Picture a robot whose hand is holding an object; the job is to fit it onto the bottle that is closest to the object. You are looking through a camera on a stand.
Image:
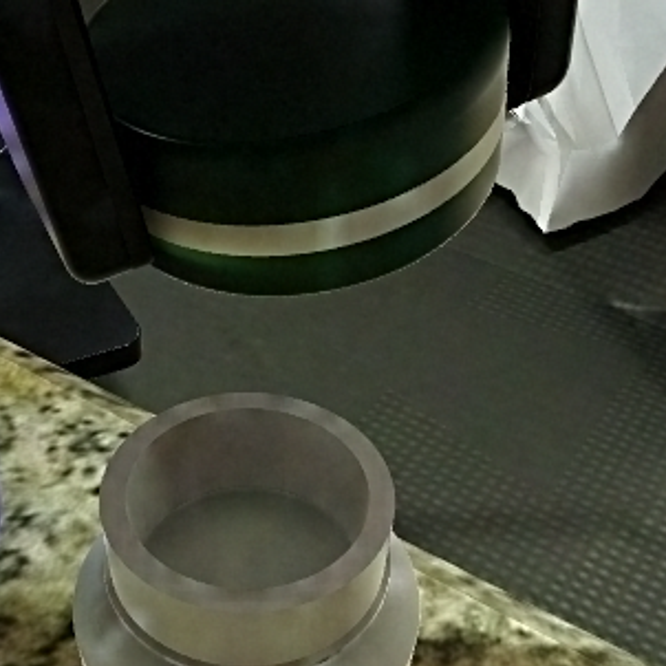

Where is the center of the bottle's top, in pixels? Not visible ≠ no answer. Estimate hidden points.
(248, 490)

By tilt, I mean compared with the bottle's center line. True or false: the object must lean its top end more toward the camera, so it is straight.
False

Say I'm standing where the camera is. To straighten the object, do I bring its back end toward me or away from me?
Away

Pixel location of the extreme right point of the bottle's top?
(396, 494)

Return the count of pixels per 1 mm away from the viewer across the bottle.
5.8

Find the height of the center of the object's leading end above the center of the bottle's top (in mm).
39.0 mm

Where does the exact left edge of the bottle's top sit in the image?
(98, 487)

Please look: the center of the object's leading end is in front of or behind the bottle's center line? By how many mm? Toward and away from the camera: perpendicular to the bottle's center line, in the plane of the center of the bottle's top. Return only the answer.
behind, 9.3 mm

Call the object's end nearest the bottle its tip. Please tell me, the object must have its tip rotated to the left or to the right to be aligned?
To the left.

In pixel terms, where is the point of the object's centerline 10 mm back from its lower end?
(286, 64)

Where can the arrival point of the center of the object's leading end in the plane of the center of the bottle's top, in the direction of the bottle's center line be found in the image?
(287, 440)

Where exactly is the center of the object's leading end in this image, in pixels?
(299, 162)
